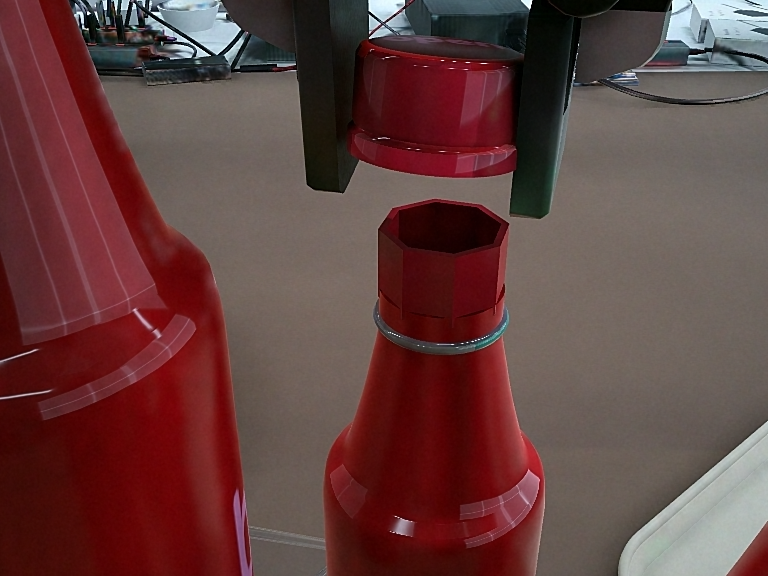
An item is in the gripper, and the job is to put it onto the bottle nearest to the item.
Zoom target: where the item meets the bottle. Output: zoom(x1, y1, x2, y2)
zoom(190, 0, 610, 420)
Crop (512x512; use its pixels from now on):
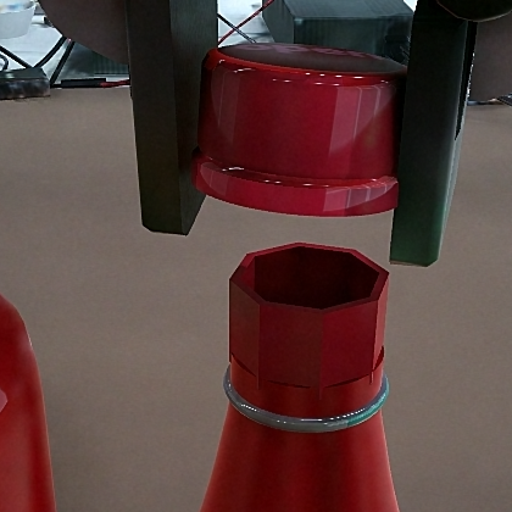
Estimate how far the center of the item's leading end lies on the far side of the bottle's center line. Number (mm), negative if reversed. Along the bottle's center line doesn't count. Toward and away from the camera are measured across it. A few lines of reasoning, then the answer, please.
Lower end at [296, 186], bottle at [309, 275]
Gap along the axis ≈ 16.4 mm
Pushed straight on, it lands at [292, 293]
Its miss has a component of 18.0 px to the near side
Scale that way ≈ 3.06 px/mm
Offset = 18.0 / 3.06 = 5.9 mm
So: -5.9
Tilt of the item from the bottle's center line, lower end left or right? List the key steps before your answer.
Lower end at [296, 186]
10 mm back along its center line: [304, 113]
If it were straight, that would be at [299, 115]
The difference has a component of 5.1 px right
At about 7.55 px/mm, that's 5.1 / 7.55 = 0.7 mm
Its tail end leans asin(0.7 / 10) = 4° that way, so its lower end points left
So: left
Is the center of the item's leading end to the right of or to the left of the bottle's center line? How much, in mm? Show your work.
Lower end at [296, 186], bottle at [309, 275]
Gap along the axis ≈ 16.4 mm
Pushed straight on, it lands at [292, 293]
Its miss has a component of 16.1 px left
Scale that way ≈ 6.79 px/mm
Offset = 16.1 / 6.79 = 2.4 mm
So: 2.4 mm left
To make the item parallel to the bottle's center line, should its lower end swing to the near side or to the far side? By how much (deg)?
8° to the far side
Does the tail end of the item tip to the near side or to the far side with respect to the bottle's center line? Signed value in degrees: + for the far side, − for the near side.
8
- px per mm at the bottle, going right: 6.7
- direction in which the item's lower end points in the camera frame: [-0.08, 0.92, 0.39]
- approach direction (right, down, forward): [0.00, 0.86, 0.51]
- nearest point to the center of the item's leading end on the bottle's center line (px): [314, 172]
